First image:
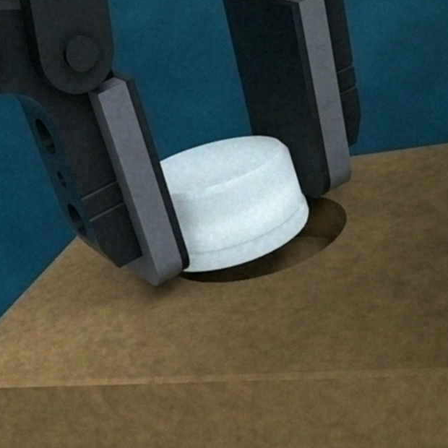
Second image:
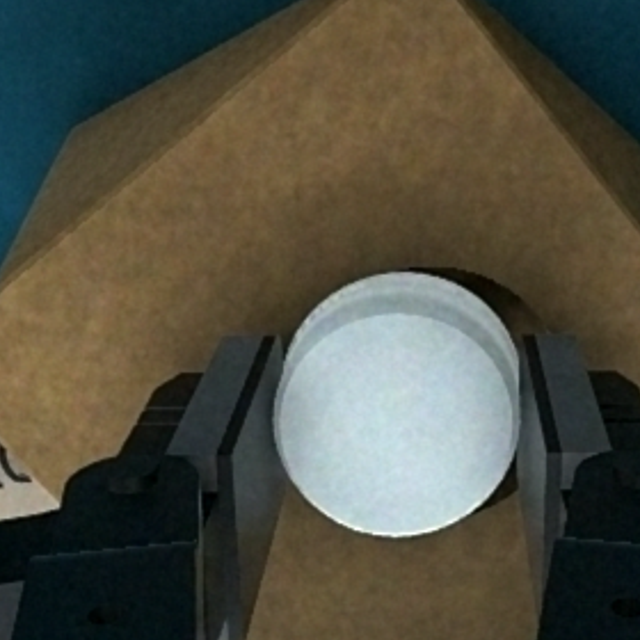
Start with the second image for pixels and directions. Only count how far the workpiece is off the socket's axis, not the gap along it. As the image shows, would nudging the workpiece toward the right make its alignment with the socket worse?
No

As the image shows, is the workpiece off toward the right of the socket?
No

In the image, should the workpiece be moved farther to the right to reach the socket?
Yes

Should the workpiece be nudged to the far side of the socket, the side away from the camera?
Yes

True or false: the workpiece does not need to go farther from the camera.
False

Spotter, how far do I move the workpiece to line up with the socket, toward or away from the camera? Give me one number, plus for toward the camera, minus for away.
-2.2 mm
